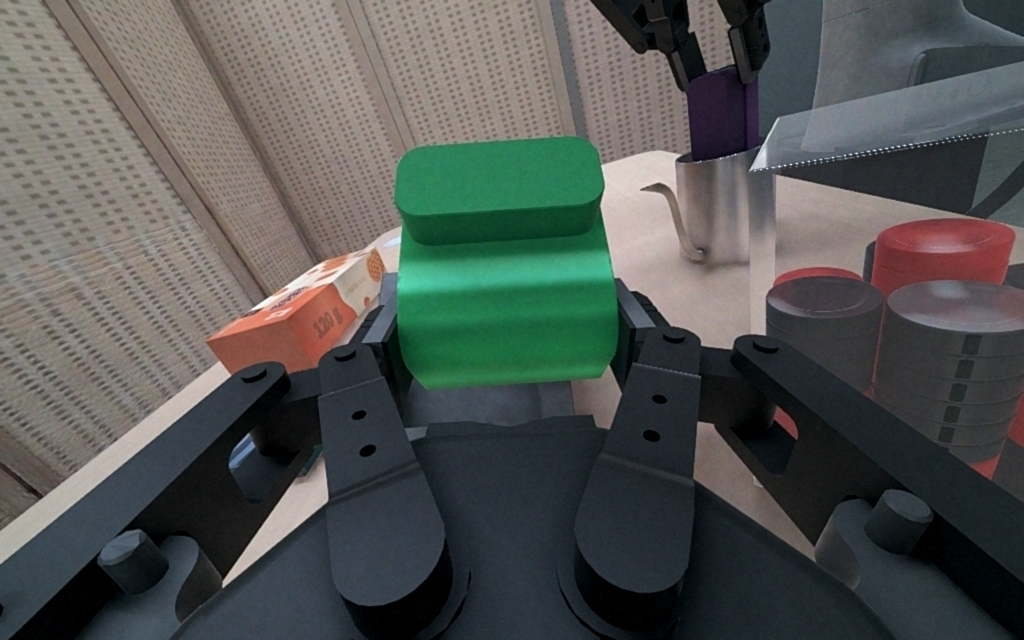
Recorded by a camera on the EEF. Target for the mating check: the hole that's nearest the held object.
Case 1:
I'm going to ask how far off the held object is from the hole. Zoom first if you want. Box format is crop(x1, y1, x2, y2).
crop(350, 120, 760, 530)
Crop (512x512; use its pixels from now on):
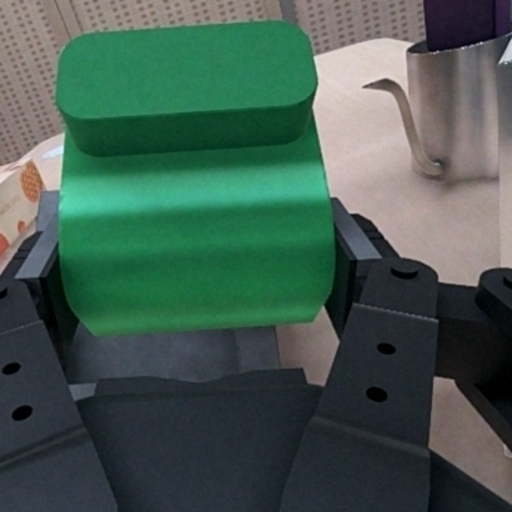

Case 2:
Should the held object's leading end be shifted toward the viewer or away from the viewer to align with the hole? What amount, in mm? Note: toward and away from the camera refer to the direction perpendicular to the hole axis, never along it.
toward, 1.7 mm

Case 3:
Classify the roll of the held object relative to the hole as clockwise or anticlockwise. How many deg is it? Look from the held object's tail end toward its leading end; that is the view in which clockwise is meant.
clockwise, 0.3°

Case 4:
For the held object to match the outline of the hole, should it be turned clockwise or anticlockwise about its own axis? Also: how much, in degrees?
anticlockwise, 0.3°

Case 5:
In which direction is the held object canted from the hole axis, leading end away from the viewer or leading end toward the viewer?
away

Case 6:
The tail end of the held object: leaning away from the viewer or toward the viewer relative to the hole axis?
toward

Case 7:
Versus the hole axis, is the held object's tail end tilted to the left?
yes

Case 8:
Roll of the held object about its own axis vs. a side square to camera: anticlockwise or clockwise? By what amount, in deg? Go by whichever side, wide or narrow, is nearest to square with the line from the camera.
clockwise, 1.6°

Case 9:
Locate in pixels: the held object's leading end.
(198, 231)

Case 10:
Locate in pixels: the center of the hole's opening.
(148, 293)

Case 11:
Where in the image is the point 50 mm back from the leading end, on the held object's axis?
(188, 124)

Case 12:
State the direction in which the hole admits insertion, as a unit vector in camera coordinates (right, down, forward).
[0.01, 0.48, 0.88]

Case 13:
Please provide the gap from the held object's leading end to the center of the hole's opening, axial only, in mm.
36.1 mm

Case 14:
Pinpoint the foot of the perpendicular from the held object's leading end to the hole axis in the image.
(135, 245)

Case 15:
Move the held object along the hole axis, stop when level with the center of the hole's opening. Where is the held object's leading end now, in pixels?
(199, 280)
